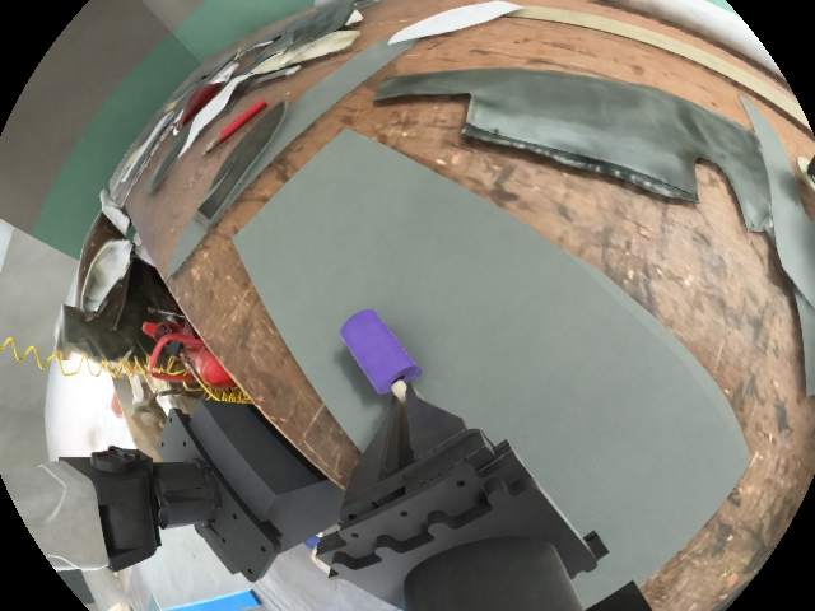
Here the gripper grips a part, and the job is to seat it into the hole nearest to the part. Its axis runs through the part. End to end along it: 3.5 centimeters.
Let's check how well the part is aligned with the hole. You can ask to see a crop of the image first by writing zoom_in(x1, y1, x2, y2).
zoom_in(330, 330, 460, 460)
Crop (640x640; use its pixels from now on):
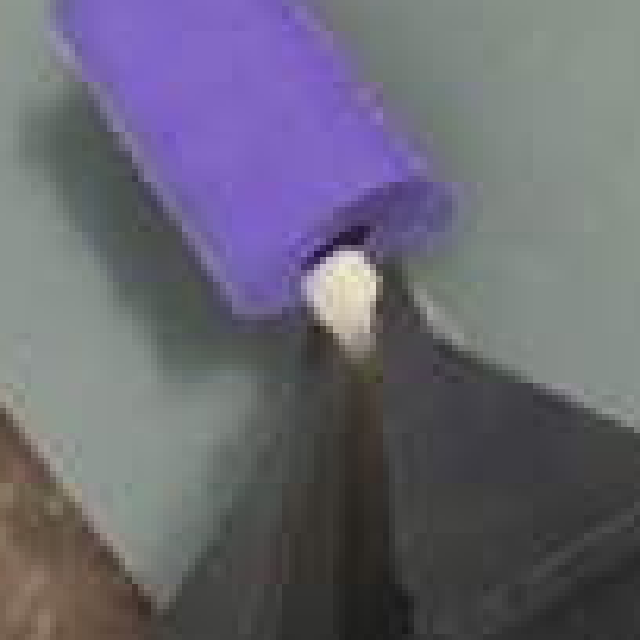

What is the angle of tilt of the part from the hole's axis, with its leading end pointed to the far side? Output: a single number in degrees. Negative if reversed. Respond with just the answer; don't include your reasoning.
0

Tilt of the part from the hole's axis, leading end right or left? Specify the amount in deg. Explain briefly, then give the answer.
Leading end at [325, 262]
10 mm back along its center line: [374, 332]
If it were straight, that would be at [375, 331]
The difference has a component of 1.3 px left
At about 8.82 px/mm, that's 1.3 / 8.82 = 0.1 mm
Its back end leans asin(0.1 / 10) = 1° that way, so its leading end points right
Answer: right, 1°
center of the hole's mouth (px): [336, 250]
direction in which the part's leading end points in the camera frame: [-0.56, -0.71, 0.43]
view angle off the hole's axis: 75°
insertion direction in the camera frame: [-0.57, -0.70, 0.43]

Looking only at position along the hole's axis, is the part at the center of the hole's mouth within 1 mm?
yes
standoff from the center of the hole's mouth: 0.6 mm
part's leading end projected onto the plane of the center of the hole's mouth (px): [322, 258]
